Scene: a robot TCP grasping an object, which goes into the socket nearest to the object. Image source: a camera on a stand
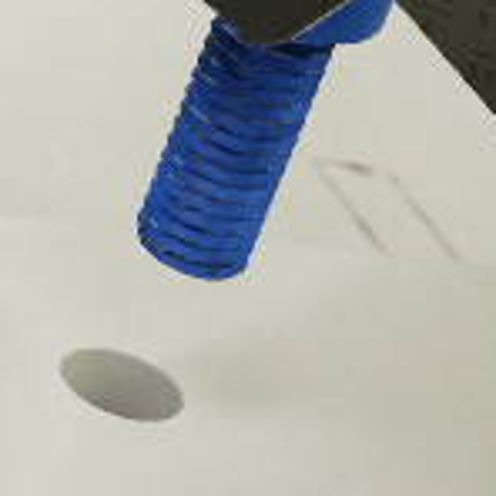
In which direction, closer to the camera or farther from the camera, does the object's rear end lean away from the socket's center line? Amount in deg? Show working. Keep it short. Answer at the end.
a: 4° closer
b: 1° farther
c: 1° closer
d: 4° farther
If it were straight, the object would be seen about 64° from end-on
It's seen about 60° from end-on
Its rear end leans 64 - 60 = 4° closer to the camera, so its lower end points farther from the camera
=> a

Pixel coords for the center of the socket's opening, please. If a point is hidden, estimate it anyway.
(122,382)

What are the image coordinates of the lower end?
(190,244)

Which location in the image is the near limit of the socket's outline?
(111,412)

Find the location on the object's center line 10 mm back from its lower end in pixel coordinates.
(238,123)

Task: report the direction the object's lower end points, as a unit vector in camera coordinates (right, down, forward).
[-0.31, 0.81, 0.49]

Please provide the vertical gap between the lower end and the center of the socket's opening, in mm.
12.6

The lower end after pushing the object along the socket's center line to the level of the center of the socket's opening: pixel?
(134,396)

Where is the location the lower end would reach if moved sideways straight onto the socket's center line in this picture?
(178,231)

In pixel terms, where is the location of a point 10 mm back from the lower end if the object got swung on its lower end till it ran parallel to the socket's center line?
(237,118)
